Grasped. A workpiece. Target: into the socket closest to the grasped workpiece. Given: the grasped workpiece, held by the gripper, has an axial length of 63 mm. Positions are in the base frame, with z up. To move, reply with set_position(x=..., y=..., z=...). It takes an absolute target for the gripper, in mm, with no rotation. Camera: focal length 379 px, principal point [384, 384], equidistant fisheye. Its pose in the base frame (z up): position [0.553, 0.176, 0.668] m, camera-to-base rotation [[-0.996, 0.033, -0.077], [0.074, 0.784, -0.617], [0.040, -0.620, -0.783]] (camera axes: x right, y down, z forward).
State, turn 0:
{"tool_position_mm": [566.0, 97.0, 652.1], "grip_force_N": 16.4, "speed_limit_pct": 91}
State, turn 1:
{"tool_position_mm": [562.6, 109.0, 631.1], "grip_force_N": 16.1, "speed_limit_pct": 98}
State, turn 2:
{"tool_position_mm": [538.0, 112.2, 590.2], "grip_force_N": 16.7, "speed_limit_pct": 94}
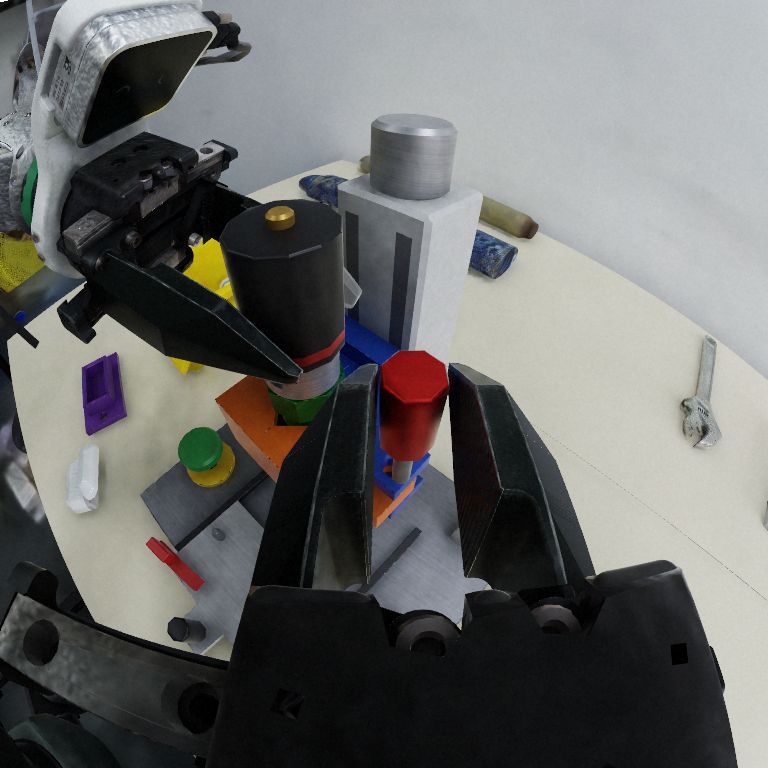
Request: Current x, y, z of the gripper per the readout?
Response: [538.0, 112.2, 590.2]

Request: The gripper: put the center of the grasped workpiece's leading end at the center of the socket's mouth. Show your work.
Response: Now at [538.0, 112.2, 590.2]
Move by [1.7, -8.2, -4.5]
x: 538.0 + 1.7 = 539.7
y: 112.2 - 8.2 = 104.0
z: 590.2 - 4.5 = 585.7
Answer: set_position(x=539.7, y=104.0, z=585.7)
